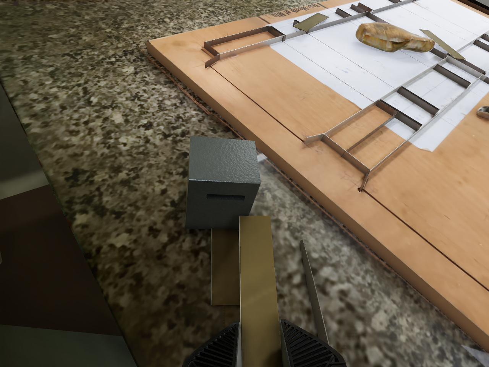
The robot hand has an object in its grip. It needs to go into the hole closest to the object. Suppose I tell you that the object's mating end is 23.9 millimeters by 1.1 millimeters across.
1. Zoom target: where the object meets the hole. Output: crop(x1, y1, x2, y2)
crop(140, 160, 330, 350)
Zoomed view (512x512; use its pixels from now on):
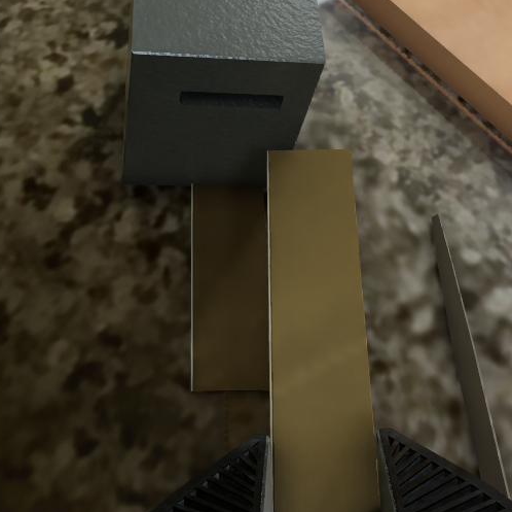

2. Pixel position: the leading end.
(308, 150)

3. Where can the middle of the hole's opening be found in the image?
(231, 100)

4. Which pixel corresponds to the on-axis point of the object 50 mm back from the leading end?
(317, 324)

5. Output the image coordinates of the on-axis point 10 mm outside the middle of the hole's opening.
(233, 129)

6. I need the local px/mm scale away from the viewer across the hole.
2.1

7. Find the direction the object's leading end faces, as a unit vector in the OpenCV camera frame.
[-0.02, -0.79, 0.61]

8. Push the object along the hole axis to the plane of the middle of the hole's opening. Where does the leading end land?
(304, 112)

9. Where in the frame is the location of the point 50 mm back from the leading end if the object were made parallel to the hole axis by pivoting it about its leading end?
(329, 323)

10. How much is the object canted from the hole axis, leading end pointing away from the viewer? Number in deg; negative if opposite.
0

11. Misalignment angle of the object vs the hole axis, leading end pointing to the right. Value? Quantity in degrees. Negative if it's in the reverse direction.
4

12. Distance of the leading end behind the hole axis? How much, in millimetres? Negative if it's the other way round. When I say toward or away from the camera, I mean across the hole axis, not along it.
9.5

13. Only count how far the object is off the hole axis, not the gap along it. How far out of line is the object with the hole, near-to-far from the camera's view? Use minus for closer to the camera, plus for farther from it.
+9.5 mm

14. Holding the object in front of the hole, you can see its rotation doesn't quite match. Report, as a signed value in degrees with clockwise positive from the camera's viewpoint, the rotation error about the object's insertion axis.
-11 degrees

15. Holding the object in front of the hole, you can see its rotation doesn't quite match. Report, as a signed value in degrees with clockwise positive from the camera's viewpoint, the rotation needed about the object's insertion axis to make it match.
+11 degrees
